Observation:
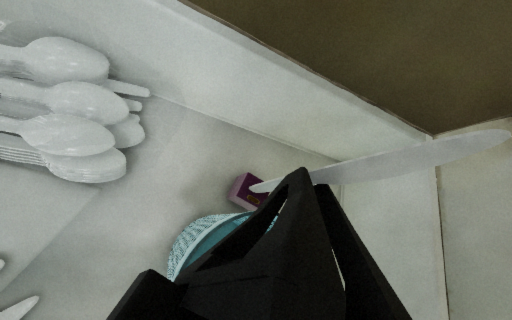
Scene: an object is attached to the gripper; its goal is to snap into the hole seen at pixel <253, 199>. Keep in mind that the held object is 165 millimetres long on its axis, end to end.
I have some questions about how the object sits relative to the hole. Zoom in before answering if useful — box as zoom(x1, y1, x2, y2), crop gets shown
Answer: zoom(220, 140, 320, 240)
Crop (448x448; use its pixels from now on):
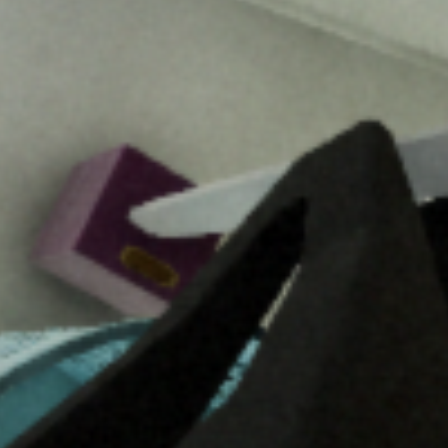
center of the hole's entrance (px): (149, 267)
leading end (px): (143, 224)
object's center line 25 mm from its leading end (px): (194, 214)
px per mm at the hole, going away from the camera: 4.3
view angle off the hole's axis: 23.4°
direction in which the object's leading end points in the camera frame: [-0.40, 0.20, 0.89]
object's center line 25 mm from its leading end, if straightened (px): (195, 213)
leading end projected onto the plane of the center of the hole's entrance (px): (142, 224)
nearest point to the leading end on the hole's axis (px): (151, 267)
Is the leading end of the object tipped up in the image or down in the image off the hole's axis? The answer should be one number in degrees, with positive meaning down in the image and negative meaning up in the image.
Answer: -0.7
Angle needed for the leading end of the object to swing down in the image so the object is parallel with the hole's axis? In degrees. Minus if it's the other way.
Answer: 0.7
